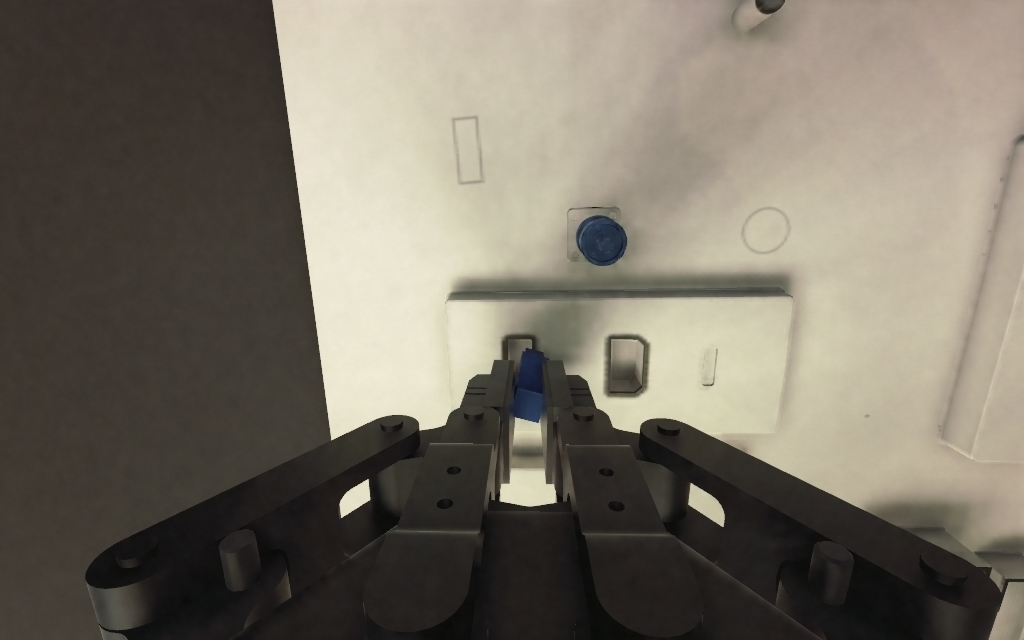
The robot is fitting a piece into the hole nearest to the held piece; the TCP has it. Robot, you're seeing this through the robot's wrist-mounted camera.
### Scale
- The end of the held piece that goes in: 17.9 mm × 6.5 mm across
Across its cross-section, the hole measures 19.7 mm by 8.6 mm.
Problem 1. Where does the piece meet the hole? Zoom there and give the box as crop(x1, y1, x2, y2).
crop(460, 330, 560, 430)
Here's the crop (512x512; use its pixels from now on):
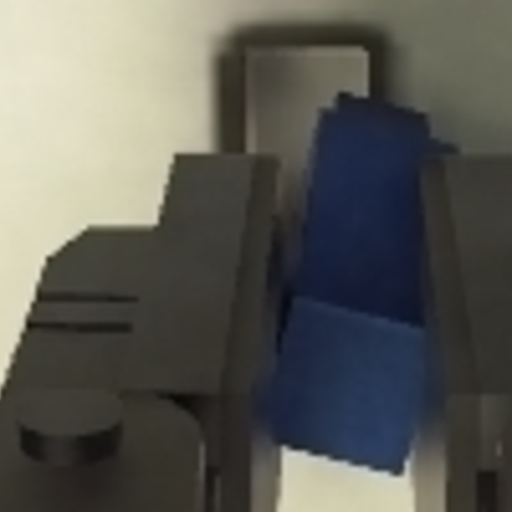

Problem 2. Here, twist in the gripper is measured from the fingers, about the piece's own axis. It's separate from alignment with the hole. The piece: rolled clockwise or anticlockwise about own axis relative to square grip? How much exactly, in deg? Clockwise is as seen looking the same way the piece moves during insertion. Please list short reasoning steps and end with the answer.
Across its leading end, its midline runs from (306, 210) to (397, 231)
Square in the fingers, that would run from (305, 220) to (398, 221)
So it's rolled about 13° clockwise
Answer: 13 degrees clockwise

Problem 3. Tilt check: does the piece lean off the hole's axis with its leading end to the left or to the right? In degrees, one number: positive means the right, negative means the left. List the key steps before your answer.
Leading end at (352, 220)
20 mm back along its center line: (351, 342)
If it were straight, that would be at (349, 345)
The difference has a component of 1.9 px to the right
At about 16.54 px/mm, that's 1.9 / 16.54 = 0.1 mm
Its rear end leans asin(0.1 / 20) = 0° that way
Answer: 0

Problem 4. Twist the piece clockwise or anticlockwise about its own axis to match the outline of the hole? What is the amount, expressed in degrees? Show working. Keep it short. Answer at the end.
Across its leading end, its midline runs from (306, 210) to (397, 231)
Matched to the hole, that would run from (305, 220) to (398, 220)
So it's rolled about 14° clockwise
Answer: 14 degrees anticlockwise

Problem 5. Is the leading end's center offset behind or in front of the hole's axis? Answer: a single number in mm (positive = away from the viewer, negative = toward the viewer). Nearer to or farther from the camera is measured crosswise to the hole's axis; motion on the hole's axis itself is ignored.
1.9

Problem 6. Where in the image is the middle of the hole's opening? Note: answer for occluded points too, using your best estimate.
(309, 188)

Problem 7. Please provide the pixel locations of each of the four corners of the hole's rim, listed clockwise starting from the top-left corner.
(245, 51), (372, 52), (372, 321), (248, 320)

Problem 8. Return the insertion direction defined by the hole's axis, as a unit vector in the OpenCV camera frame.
[0.04, -0.27, 0.96]

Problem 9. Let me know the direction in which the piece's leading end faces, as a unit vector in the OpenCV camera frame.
[0.03, -0.26, 0.96]

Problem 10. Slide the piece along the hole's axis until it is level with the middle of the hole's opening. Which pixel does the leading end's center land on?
(352, 216)
